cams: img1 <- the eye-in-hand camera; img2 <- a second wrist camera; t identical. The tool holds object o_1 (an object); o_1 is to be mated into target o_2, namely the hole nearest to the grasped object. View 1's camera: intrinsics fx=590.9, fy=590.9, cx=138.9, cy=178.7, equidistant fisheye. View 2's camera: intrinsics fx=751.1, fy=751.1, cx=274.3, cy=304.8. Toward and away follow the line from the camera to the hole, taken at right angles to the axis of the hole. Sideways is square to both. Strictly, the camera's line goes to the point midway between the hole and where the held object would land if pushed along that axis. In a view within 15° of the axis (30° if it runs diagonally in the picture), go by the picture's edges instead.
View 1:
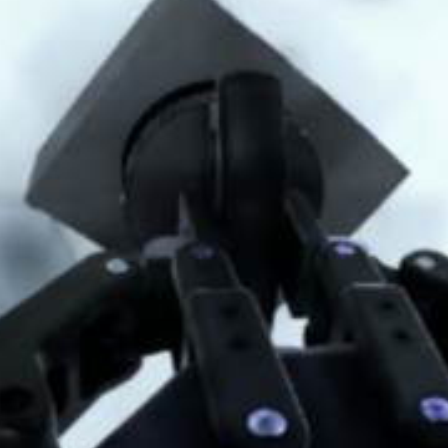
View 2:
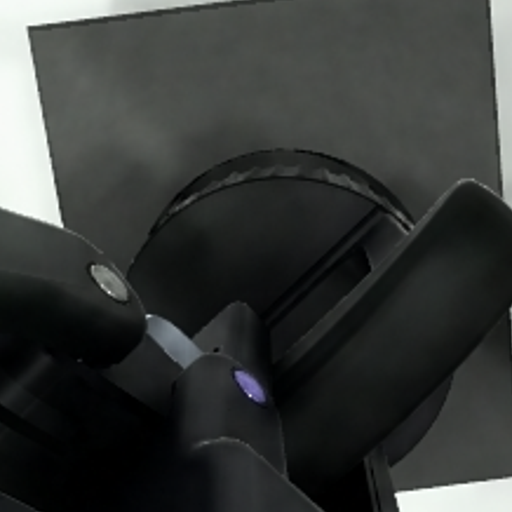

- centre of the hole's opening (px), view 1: (214, 170)
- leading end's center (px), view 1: (217, 180)
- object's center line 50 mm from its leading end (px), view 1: (240, 234)
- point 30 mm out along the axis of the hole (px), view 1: (228, 207)
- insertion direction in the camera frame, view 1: [-0.04, -0.44, 0.90]
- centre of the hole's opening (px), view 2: (285, 303)
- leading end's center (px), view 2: (287, 315)
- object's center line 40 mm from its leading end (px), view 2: (279, 386)
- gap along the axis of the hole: 1.1 cm
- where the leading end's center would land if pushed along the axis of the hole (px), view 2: (285, 306)
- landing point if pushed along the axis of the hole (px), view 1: (213, 168)
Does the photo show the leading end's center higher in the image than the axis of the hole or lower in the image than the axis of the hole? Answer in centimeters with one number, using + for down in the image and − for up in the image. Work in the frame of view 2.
+0.1
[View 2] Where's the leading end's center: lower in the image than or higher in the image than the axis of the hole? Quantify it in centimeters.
lower, 0.1 cm
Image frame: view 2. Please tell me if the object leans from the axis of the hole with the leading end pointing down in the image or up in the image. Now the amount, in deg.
up, 7°
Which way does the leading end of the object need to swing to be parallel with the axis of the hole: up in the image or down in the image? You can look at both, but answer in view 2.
down
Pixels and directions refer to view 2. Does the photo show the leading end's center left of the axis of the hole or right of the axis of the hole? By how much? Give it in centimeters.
0.0 cm
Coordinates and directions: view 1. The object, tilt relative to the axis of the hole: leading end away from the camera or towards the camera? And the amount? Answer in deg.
away, 8°
